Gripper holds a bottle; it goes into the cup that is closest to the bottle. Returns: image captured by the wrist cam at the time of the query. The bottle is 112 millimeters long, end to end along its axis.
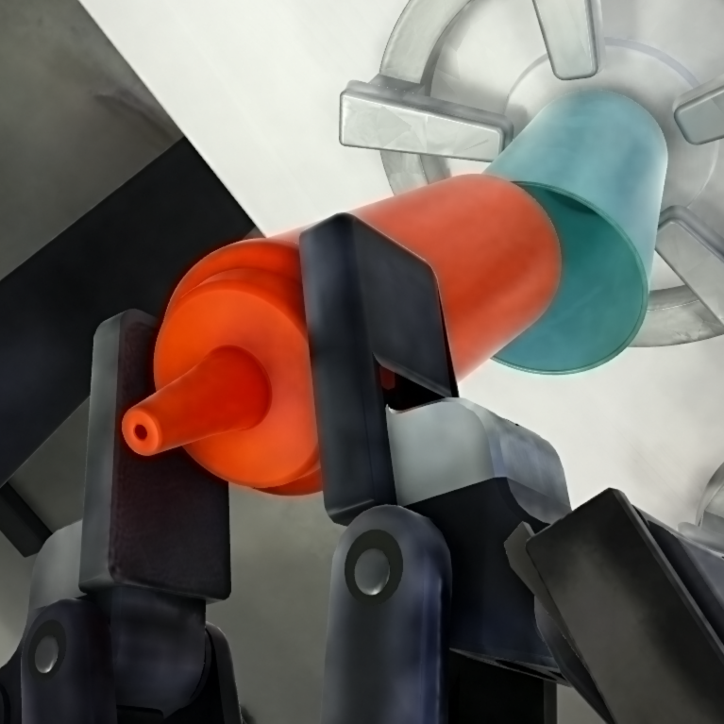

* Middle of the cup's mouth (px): [530, 283]
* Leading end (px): [478, 256]
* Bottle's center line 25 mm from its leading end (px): [434, 280]
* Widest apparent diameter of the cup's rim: 219 px
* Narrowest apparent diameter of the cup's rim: 176 px
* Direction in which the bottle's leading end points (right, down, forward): [0.48, -0.16, 0.86]
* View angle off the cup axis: 35°
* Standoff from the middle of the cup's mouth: 8.7 mm
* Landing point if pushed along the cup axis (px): [490, 236]
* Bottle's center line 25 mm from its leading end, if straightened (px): [439, 322]
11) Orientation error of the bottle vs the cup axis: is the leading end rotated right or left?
Right
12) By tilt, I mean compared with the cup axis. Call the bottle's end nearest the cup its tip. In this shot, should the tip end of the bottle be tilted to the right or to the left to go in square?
It should be tilted to the left.
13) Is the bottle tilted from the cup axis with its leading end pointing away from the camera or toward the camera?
Away
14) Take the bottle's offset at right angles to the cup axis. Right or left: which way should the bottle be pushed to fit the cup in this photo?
It should be pushed to the right.
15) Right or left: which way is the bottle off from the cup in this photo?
It's off to the left.
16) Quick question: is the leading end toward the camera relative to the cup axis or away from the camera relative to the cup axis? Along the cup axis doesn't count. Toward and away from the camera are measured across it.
Toward
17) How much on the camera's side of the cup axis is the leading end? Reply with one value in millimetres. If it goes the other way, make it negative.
5.9
